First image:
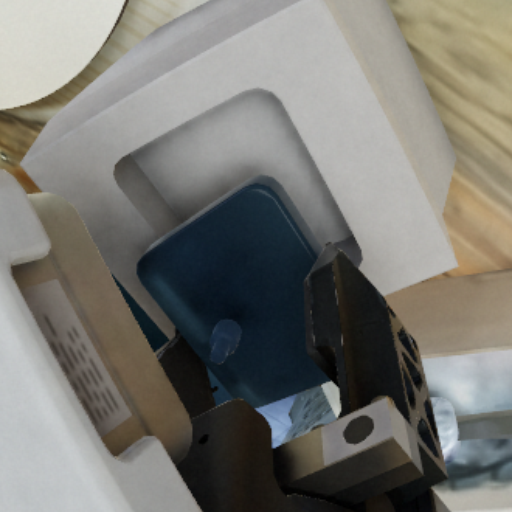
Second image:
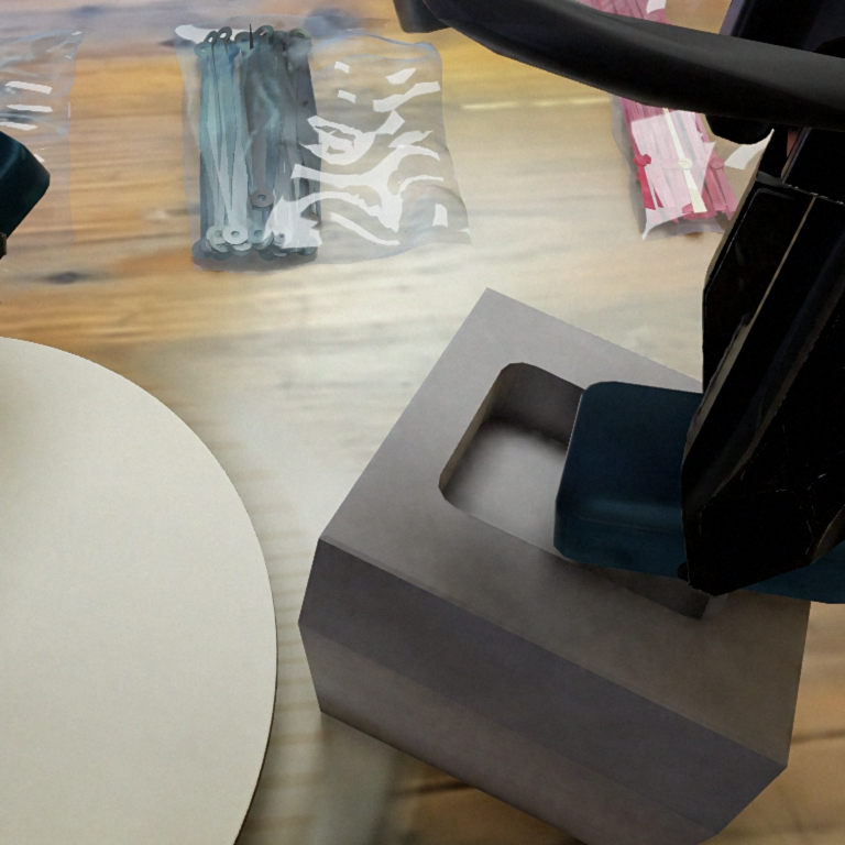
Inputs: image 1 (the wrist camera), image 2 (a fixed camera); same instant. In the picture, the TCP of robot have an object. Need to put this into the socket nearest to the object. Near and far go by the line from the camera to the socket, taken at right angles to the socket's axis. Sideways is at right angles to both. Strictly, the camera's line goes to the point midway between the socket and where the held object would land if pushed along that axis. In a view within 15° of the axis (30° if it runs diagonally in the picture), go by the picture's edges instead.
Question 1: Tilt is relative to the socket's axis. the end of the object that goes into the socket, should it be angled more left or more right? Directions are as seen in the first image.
left
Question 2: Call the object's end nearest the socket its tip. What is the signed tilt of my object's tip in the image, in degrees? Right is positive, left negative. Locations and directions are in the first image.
7°
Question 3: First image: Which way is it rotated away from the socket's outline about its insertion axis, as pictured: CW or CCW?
CCW
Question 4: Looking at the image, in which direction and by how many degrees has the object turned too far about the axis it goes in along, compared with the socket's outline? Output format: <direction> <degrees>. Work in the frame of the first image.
counterclockwise 7
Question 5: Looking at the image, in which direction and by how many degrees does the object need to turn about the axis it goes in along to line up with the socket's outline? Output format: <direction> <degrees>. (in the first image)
clockwise 7
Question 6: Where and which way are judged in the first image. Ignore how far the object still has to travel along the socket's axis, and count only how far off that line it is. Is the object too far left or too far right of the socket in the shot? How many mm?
Right, 7 mm
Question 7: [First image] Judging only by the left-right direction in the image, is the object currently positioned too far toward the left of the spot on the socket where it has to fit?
No
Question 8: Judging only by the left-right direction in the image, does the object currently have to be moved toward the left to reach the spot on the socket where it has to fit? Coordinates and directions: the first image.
Yes
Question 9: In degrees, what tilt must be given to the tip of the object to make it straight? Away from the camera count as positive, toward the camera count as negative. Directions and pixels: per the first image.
-15°
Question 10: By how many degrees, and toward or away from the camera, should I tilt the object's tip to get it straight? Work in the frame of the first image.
15 degrees, toward the camera.
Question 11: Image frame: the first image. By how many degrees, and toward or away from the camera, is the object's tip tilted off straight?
15 degrees, away from the camera.
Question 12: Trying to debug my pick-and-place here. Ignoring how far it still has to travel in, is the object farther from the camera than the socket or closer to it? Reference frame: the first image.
Farther
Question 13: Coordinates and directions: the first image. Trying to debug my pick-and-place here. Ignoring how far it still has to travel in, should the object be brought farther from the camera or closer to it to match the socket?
Closer
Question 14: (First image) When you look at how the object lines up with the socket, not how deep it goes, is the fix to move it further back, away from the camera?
No
